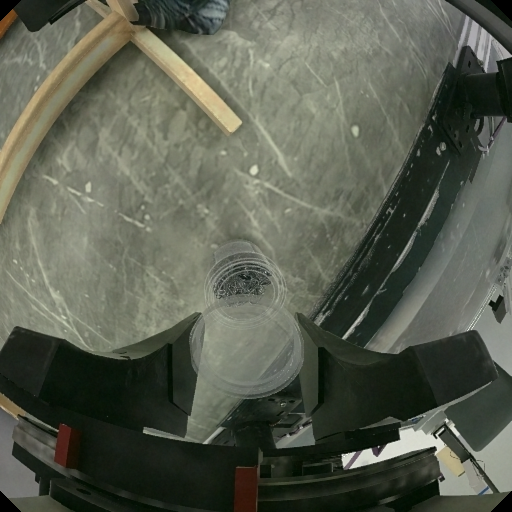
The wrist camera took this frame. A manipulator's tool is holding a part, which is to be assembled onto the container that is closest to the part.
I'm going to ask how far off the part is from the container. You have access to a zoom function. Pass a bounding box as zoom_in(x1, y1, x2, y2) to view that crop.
zoom_in(160, 220, 340, 400)
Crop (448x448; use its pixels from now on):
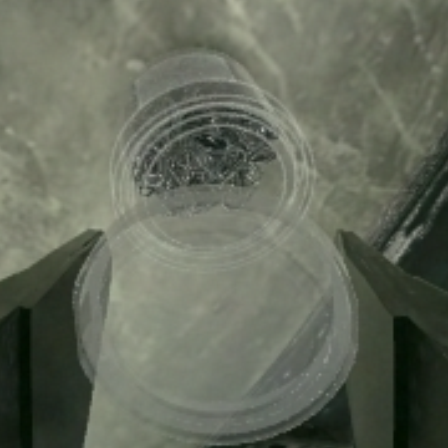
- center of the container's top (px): (216, 191)
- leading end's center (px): (215, 310)
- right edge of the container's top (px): (298, 166)
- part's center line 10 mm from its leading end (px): (213, 335)
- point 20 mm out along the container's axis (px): (230, 231)
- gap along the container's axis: 47.4 mm
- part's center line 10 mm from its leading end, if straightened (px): (224, 342)
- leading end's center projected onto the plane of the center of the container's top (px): (185, 197)
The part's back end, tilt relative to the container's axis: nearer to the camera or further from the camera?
nearer
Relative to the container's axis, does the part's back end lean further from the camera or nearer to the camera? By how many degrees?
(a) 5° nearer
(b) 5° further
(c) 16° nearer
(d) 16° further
c
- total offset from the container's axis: 8.9 mm
